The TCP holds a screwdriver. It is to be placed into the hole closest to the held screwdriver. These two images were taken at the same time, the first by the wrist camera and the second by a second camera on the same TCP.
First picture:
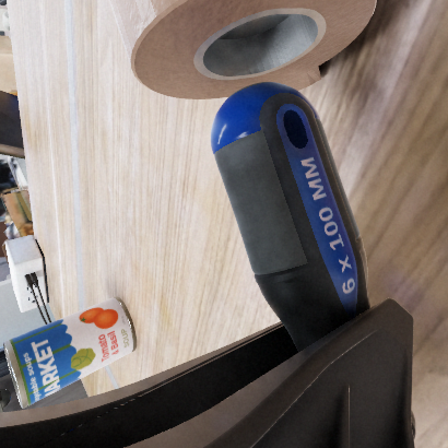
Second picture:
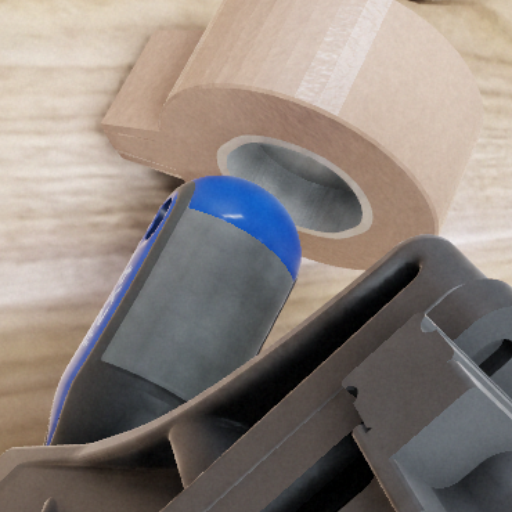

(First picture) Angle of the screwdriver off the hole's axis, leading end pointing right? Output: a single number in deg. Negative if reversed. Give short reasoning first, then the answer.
Leading end at (252, 89)
50 mm back along its center line: (305, 245)
If it were straight, that would be at (307, 245)
The difference has a component of 1.9 px left
At about 3.38 px/mm, that's 1.9 / 3.38 = 0.6 mm
Its back end leans asin(0.6 / 50) = 1° that way, so its leading end points right
So: +1
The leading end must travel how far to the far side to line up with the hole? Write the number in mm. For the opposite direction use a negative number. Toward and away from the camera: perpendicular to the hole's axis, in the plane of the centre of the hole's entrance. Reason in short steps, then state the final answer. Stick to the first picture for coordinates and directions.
The first picture: leading end at (252, 89), hole at (262, 48)
The second picture: leading end at (255, 195), hole at (293, 190)
Let g be the gap along the axis, d the offset away from the first picture's camera, and s the offset to the right in the first picture
s ≈ -7.1 mm
In the first picture it looks 10.2 mm out along the axis: 0.91 g + 0.4 d + 0.01 s = 10.2
In the second picture it looks -7.3 mm across the axis (right is positive): -0.99 d + 0.16 s = -7.3
Solving: g = 8.5 mm, d = 6.2 mm
So: -6.2
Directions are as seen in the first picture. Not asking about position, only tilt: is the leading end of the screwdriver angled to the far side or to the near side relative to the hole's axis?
Near side
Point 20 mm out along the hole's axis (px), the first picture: (285, 112)
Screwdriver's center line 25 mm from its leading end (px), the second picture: (205, 287)
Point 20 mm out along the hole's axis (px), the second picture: (259, 261)
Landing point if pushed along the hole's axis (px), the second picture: (270, 165)
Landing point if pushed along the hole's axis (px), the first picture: (243, 64)
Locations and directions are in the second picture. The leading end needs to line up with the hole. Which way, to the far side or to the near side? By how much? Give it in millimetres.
5.8 mm to the far side
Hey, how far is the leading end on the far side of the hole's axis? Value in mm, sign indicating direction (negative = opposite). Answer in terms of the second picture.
-5.8
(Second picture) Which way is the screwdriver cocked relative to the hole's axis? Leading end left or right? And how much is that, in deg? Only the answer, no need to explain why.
2 degrees right
